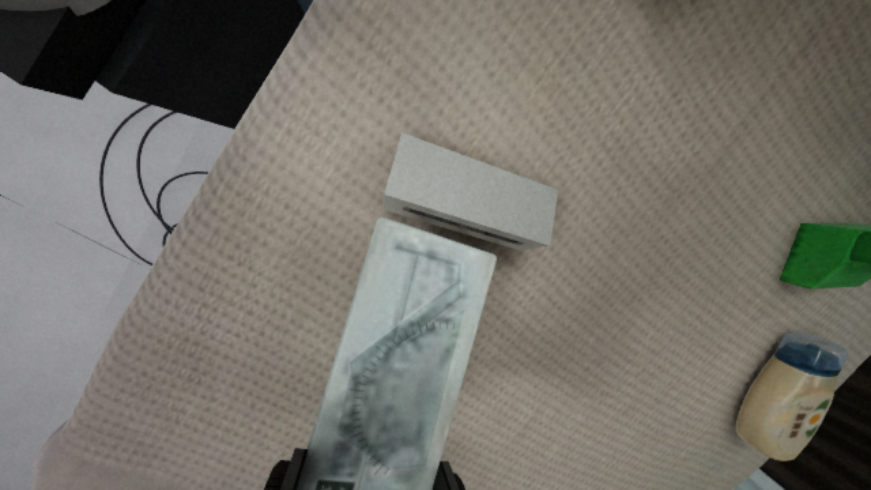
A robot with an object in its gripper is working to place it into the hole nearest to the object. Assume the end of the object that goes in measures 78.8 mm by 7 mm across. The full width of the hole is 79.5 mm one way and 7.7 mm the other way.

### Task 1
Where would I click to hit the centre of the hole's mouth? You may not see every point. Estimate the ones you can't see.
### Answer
(465,227)
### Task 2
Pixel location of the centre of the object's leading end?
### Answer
(441,236)
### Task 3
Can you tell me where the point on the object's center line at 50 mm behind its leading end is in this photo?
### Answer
(417,316)
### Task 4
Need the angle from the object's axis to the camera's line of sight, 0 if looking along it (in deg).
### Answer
83°
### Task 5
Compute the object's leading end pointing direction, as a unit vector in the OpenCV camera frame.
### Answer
[0.29, -0.95, 0.08]
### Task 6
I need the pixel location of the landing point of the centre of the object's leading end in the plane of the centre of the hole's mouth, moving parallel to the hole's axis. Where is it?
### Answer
(446,214)
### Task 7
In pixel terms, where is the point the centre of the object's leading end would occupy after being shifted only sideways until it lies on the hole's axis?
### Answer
(461,247)
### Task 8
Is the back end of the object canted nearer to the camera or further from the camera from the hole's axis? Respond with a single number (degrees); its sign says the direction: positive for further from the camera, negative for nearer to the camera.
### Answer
7
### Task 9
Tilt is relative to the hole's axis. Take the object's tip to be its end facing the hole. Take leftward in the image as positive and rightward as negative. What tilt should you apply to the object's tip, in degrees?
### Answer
4°
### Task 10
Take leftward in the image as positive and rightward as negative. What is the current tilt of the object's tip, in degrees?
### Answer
-4°
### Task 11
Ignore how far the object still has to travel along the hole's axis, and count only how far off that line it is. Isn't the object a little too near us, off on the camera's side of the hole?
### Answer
Yes
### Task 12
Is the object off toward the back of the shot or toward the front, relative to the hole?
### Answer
Toward the front
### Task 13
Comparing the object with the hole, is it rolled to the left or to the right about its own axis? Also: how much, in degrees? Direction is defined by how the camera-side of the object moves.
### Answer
Right, 2°
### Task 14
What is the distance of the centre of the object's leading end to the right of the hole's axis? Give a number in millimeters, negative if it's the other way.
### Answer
-14.2
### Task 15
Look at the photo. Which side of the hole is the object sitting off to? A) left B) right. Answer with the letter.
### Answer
A
